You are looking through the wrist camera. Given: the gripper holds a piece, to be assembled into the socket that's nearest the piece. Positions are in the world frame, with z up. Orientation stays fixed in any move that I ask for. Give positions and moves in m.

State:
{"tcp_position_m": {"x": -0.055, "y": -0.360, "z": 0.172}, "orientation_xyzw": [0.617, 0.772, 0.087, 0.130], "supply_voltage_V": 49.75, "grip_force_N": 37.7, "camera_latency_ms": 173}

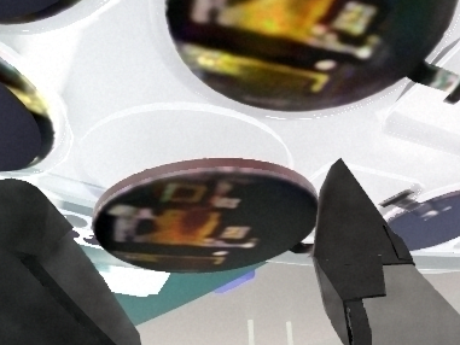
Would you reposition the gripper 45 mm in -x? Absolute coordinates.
{"x": -0.100, "y": -0.360, "z": 0.172}

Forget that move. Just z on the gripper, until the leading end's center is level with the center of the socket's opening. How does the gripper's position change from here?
{"x": 0.000, "y": 0.000, "z": -0.012}
